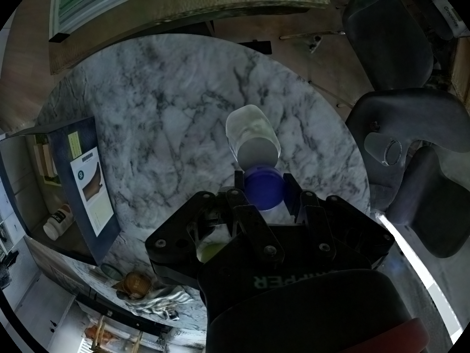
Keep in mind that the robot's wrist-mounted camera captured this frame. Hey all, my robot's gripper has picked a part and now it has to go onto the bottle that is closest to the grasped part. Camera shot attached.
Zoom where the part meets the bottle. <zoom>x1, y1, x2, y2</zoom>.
<zoom>190, 100, 320, 230</zoom>
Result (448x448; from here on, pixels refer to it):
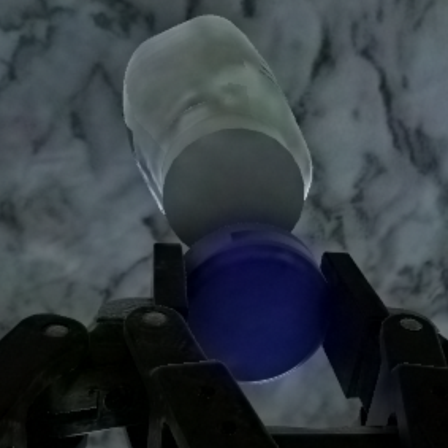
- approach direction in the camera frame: [0.01, -0.44, 0.90]
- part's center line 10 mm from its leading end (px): (251, 308)
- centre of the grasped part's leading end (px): (246, 290)
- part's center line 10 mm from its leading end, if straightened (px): (250, 308)
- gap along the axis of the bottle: 2.8 mm
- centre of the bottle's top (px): (234, 197)
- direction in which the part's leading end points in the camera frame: [0.00, -0.44, 0.90]
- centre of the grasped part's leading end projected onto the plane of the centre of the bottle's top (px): (244, 285)
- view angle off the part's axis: 29°
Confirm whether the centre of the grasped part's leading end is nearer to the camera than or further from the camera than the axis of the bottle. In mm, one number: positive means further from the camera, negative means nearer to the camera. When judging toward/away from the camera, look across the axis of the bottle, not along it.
+25.1
